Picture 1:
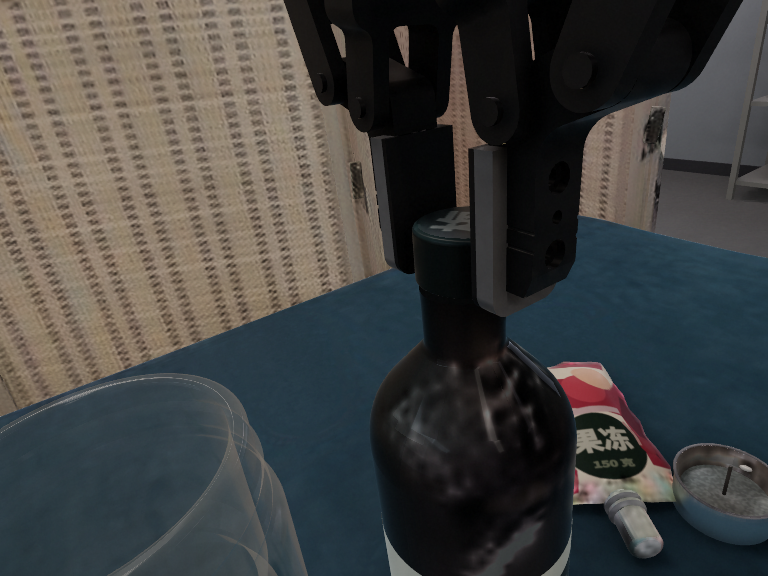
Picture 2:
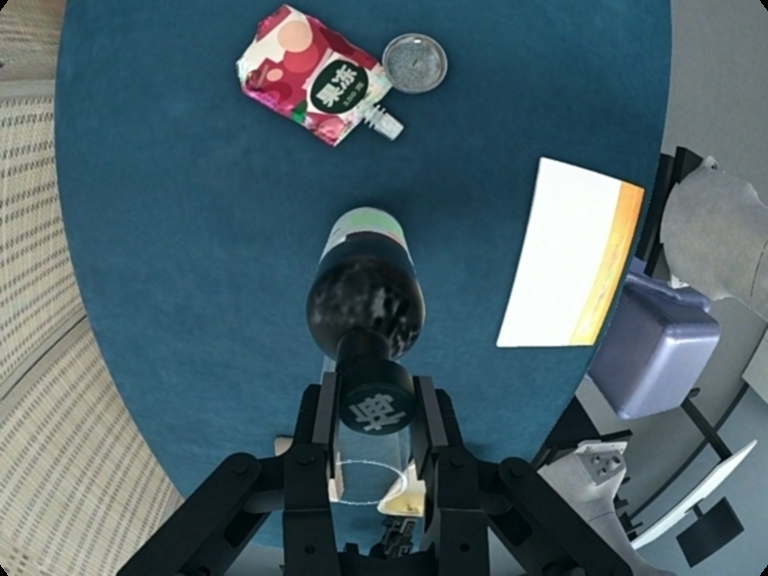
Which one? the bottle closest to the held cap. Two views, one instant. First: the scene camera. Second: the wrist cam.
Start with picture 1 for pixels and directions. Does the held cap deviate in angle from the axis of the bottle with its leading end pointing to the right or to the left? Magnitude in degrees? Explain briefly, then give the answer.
Leading end at x=471, y=274
10 mm back along its center line: x=470, y=239
If it were straight, that would be at x=469, y=239
The difference has a component of 0.8 px to the right
At about 3.94 px/mm, that's 0.8 / 3.94 = 0.2 mm
Its rear end leans asin(0.2 / 10) = 1° that way, so its leading end points to the left
=> 1° left
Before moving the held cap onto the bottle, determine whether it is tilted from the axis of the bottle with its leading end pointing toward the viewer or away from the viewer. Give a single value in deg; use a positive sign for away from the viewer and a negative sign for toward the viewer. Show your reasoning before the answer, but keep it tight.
Leading end at x=471, y=274
10 mm back along its center line: x=470, y=239
If it were straight, that would be at x=469, y=239
The difference has a component of 0.3 px away from the viewer
At about 1.38 px/mm, that's 0.3 / 1.38 = 0.2 mm
Its rear end leans asin(0.2 / 10) = 1° that way, so its leading end points toward the viewer
=> -1
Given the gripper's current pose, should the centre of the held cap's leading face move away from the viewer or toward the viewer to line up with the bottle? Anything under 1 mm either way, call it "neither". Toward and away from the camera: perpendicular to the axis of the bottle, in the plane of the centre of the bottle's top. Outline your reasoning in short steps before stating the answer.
Picture 1: leading end at x=471, y=274, bottle at x=461, y=284
Picture 2: leading end at x=376, y=386, bottle at x=363, y=375
Let g be the gap along the axis, d the offset away from picture 1's camera, and s the offset to the right in picture 1
s ≈ 2.7 mm
In picture 1 it looks 2.4 mm out along the axis: 0.9 g + 0.44 d = 2.4
In picture 2 it looks 4.3 mm out along the axis: 0.67 g - 0.52 d - 0.53 s = 4.3
Solving: g = 4.9 mm, d = -4.7 mm
=> away
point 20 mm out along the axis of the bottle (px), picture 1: x=458, y=216
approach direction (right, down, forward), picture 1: [0.12, 0.90, 0.43]
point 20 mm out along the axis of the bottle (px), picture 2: x=363, y=411
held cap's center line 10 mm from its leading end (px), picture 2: x=376, y=404
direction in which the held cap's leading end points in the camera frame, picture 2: [-0.04, -0.43, 0.90]
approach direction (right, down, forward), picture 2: [-0.04, -0.45, 0.89]
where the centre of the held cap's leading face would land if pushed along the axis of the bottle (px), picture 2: x=376, y=378
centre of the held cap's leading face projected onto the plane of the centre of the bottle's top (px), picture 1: x=471, y=291
